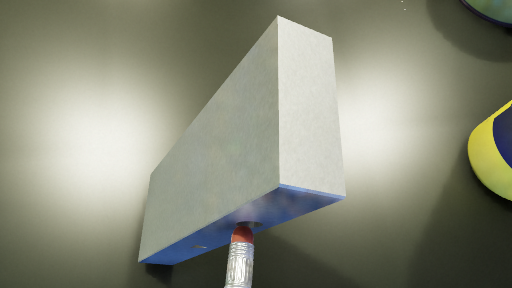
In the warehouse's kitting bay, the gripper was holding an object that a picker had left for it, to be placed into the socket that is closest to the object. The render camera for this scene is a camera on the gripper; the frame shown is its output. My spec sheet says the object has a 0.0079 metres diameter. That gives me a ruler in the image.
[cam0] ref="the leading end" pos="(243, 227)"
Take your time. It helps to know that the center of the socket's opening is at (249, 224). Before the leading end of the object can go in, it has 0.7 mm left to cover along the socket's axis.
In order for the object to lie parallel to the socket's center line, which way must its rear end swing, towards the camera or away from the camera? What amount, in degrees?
Away, 11°
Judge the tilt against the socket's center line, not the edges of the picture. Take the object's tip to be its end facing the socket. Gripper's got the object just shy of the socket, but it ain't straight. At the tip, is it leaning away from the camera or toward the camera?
Away
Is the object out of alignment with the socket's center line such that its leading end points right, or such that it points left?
Right
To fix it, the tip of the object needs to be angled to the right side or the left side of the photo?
It needs to be angled to the left side.
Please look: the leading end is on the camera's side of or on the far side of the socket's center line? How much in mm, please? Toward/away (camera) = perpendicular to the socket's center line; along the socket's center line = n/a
Far side, 1 mm
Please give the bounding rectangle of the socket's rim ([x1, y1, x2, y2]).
[235, 221, 262, 227]
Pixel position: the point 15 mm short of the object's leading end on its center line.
(239, 276)
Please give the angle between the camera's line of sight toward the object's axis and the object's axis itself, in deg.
66°
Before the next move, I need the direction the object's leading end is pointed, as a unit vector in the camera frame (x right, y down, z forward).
[0.06, -0.80, 0.60]
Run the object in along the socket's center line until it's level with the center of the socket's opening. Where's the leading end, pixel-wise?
(243, 224)
